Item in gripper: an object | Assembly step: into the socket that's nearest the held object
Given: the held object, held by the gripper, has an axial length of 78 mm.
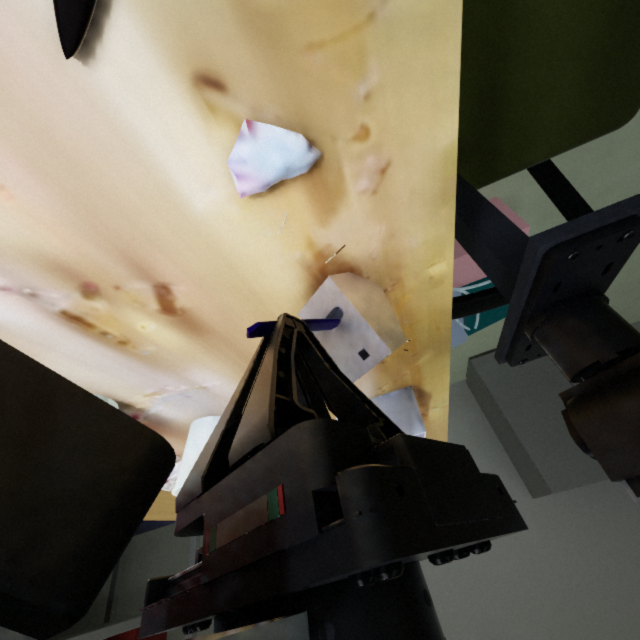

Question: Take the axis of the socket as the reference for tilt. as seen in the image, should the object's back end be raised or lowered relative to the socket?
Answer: it should be lowered.
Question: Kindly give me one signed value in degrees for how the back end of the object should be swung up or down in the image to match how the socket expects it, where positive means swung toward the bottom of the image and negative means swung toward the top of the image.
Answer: +10°
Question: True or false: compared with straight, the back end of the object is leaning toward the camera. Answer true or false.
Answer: true
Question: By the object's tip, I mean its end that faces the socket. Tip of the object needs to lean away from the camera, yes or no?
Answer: No
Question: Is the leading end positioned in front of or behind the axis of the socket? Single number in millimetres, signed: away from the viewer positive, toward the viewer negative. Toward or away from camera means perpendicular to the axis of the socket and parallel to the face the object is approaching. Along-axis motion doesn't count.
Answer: -0.6
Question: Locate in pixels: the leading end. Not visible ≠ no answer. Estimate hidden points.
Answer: (337, 323)
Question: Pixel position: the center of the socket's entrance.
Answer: (333, 317)
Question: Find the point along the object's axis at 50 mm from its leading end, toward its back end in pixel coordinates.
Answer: (289, 327)
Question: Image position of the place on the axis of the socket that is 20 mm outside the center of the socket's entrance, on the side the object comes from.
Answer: (316, 323)
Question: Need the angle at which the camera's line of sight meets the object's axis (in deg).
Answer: 31 degrees
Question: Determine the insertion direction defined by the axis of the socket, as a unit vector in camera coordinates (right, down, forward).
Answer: [0.58, -0.22, 0.79]
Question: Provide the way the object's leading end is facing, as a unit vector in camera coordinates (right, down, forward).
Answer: [0.56, -0.02, 0.83]
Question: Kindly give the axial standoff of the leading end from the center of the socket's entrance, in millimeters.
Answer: 0.2 mm
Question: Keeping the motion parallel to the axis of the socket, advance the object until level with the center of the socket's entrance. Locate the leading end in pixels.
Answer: (337, 323)
